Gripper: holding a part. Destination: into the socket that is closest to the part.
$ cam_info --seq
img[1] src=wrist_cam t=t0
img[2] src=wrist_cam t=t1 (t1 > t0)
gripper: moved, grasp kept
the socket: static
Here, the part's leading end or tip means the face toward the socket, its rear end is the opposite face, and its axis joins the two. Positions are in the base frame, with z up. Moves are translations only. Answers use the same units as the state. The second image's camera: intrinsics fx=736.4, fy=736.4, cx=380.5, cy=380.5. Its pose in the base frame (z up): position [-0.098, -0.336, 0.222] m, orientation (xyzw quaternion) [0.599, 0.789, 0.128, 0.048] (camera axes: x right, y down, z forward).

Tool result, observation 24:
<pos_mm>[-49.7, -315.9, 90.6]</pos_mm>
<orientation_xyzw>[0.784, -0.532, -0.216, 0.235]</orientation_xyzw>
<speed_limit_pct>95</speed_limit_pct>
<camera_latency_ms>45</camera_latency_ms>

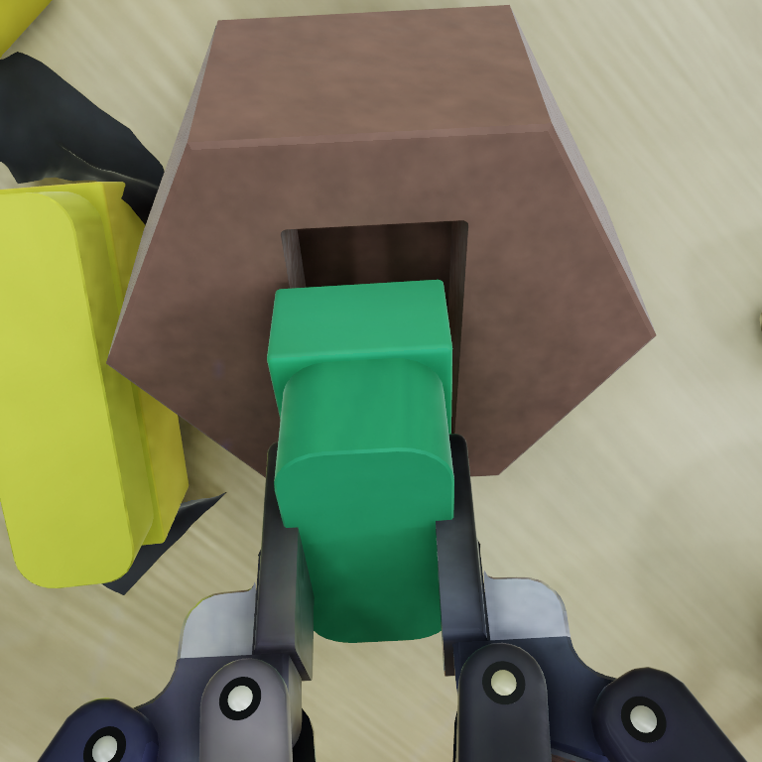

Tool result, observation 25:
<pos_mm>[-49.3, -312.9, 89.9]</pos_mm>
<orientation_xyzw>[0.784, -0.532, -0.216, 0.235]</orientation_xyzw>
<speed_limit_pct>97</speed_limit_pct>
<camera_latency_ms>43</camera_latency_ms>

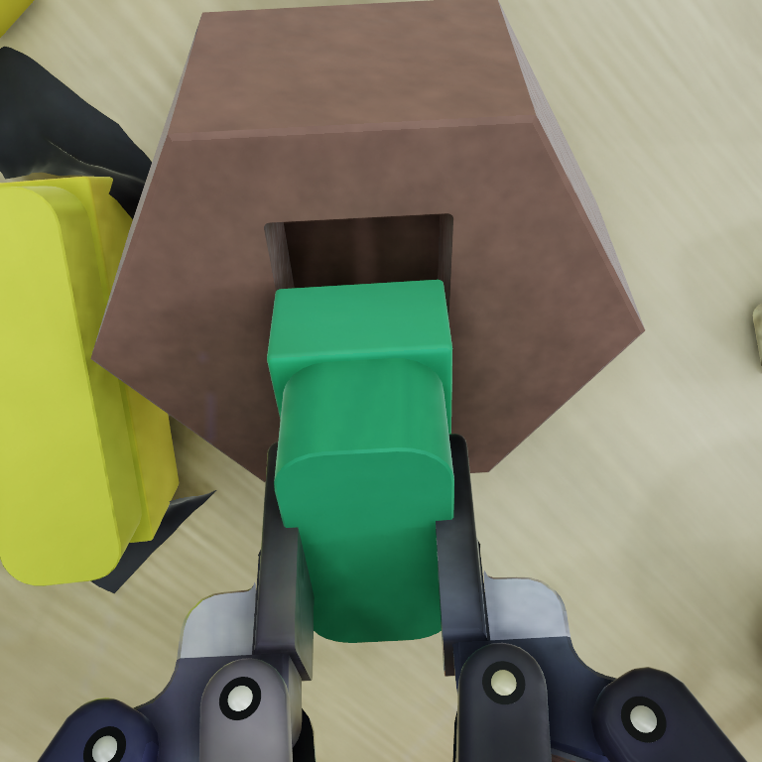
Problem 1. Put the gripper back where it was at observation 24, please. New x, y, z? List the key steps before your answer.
Now at [-49.3, -312.9, 89.9]
Move by [-0.4, -3.0, 0.7]
x: -49.3 - 0.4 = -49.7
y: -312.9 - 3.0 = -315.9
z: 89.9 + 0.7 = 90.6
Answer: [-49.7, -315.9, 90.6]

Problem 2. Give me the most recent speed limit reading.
97%
